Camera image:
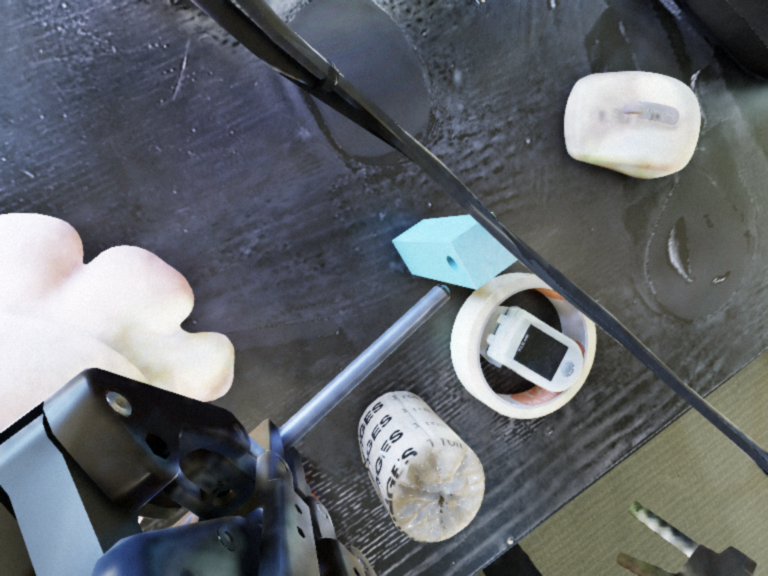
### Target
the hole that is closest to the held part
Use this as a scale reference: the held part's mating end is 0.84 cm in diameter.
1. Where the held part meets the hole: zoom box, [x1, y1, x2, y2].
[360, 230, 500, 370]
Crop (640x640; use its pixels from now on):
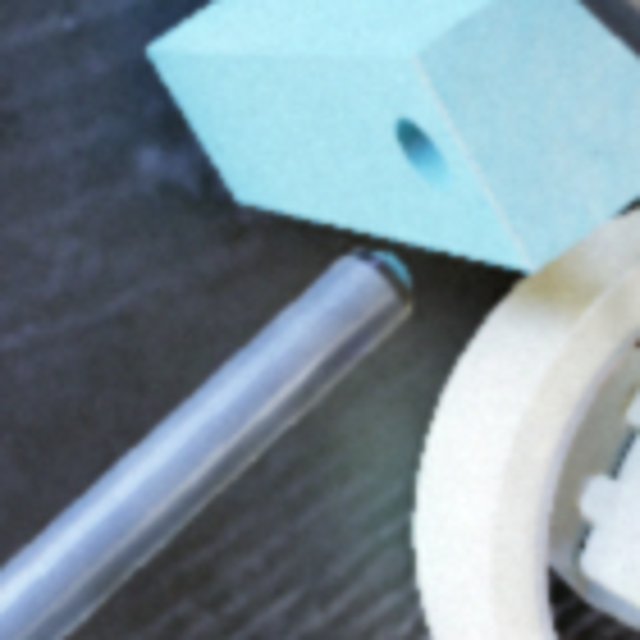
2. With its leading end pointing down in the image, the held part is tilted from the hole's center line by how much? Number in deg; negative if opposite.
-7
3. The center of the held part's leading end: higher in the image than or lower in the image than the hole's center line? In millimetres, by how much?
Lower, 7.4 mm
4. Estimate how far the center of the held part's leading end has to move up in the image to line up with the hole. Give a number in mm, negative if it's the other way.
7.4
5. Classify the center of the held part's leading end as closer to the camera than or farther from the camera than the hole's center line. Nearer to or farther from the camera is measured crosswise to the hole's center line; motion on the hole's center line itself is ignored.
Closer
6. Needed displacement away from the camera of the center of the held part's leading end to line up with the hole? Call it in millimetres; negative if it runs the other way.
3.2
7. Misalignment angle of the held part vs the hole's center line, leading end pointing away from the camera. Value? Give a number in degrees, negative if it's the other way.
6
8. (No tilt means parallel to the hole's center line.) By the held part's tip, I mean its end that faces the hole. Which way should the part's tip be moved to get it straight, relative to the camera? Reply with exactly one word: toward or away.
toward
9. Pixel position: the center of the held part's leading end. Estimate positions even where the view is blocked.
(397, 265)
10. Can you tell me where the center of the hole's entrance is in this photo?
(423, 155)
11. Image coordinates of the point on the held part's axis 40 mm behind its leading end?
(104, 538)
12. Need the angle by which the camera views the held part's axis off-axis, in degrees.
67°
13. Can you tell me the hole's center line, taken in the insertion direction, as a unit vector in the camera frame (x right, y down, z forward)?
[0.81, -0.56, 0.17]
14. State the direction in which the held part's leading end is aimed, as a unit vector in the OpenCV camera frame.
[0.72, -0.63, 0.29]
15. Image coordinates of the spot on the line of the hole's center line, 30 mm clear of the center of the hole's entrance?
(185, 324)
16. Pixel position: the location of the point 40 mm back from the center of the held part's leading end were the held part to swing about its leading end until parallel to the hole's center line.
(67, 502)
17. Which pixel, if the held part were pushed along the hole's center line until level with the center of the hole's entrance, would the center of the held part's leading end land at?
(475, 209)
